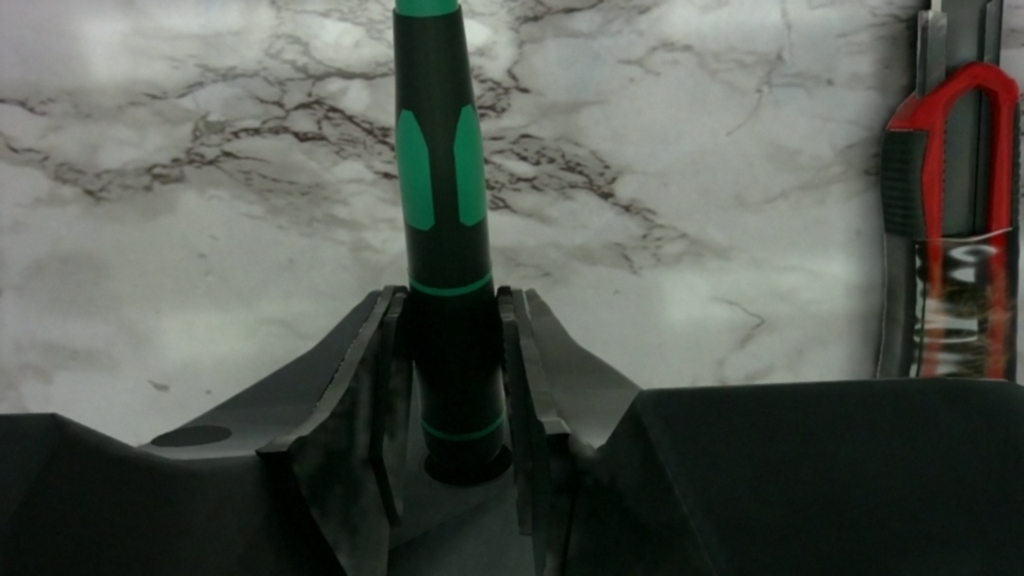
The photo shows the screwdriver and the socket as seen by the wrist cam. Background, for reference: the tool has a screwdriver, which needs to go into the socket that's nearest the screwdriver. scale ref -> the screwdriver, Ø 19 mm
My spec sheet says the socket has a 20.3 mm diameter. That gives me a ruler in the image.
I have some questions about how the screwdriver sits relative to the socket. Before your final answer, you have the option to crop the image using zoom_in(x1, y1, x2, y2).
zoom_in(290, 150, 700, 560)
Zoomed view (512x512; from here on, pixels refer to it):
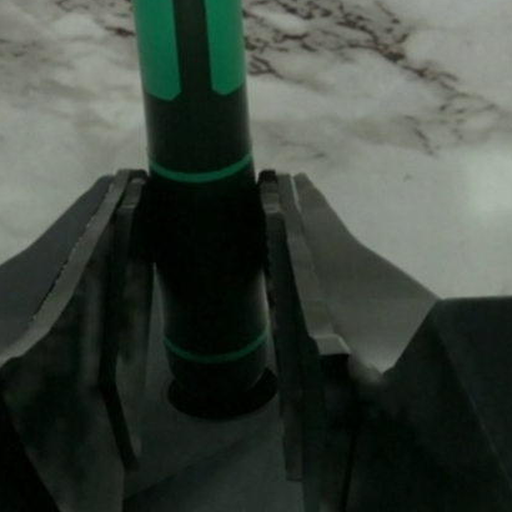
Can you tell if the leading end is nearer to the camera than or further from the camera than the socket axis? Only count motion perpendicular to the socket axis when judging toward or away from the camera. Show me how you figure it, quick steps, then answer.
Leading end at [219, 368], socket at [222, 387]
Gap along the axis ≈ 2.2 mm
Pushed straight in, it lands at [220, 378]
Its miss has a component of 8.9 px further from the camera
Scale that way ≈ 2.84 px/mm
Offset = 8.9 / 2.84 = 3.1 mm
=> further
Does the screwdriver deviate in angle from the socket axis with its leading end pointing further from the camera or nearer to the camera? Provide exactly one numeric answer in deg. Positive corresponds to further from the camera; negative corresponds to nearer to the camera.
17
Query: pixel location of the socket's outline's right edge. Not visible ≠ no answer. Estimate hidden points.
[278, 381]
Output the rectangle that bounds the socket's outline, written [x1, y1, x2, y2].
[166, 359, 278, 419]
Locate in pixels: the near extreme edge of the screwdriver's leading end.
[222, 403]
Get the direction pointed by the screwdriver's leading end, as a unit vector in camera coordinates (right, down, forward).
[0.03, 0.82, 0.57]
